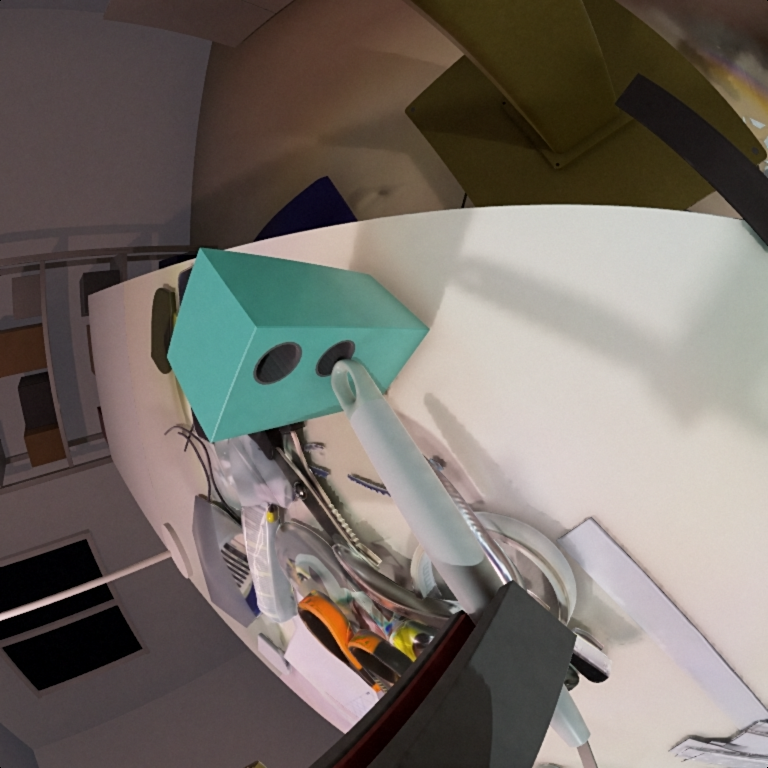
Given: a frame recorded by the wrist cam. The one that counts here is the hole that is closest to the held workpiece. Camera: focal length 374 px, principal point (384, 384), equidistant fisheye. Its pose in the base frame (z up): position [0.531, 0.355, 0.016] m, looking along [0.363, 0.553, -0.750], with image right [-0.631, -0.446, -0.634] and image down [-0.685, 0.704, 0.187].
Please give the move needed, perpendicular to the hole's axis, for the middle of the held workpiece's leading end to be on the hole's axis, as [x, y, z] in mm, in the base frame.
[0.0, -1.4, 1.3]

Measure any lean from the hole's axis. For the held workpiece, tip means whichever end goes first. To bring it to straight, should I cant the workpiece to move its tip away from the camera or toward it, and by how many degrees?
Tip toward the camera, 15°

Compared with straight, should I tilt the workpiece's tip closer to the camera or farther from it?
Closer to the camera.

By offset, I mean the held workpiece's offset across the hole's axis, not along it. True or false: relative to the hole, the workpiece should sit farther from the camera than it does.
False

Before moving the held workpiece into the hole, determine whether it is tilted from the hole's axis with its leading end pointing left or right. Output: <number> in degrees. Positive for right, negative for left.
+8

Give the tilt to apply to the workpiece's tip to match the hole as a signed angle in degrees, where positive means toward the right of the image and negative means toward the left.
-8°

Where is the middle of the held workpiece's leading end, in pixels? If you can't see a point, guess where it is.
(340, 364)

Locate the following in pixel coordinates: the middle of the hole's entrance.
(335, 358)

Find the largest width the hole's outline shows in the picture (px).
44 px

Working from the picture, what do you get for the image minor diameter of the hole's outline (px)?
21 px

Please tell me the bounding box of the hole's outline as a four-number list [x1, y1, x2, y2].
[317, 342, 353, 374]

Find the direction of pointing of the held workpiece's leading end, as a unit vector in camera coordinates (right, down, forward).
[-0.45, -0.66, 0.60]

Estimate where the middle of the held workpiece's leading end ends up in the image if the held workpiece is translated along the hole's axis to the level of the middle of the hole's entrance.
(336, 361)
